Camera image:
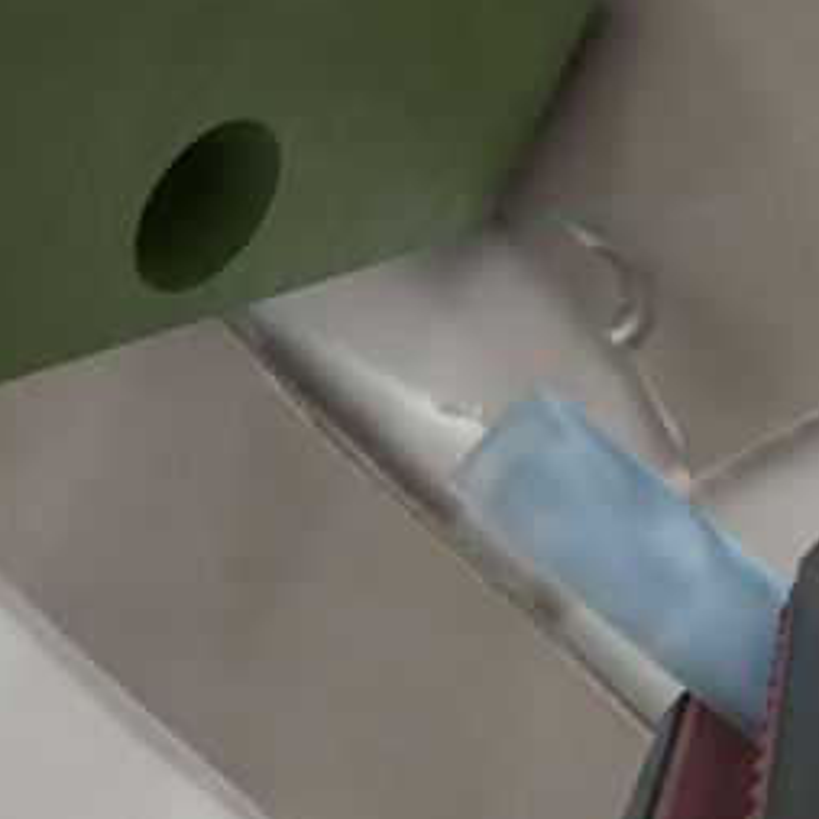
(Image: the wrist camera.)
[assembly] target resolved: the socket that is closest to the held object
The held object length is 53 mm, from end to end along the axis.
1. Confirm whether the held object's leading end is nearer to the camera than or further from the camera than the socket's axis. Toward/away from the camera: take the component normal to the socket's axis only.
Nearer
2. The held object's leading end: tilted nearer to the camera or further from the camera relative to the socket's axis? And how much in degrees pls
7.2 deg nearer
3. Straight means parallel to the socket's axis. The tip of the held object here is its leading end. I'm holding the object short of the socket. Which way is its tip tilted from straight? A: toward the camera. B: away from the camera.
A
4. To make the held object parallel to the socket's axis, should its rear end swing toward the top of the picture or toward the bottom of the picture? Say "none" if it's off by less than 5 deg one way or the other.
none
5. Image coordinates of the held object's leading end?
(487, 432)
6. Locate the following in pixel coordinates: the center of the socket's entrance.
(210, 208)
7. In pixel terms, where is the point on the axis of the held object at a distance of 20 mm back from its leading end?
(637, 555)
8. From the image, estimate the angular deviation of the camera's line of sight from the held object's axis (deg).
83.3
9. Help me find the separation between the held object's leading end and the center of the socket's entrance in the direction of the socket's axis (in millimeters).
39.8
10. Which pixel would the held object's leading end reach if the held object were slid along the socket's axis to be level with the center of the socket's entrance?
(181, 192)
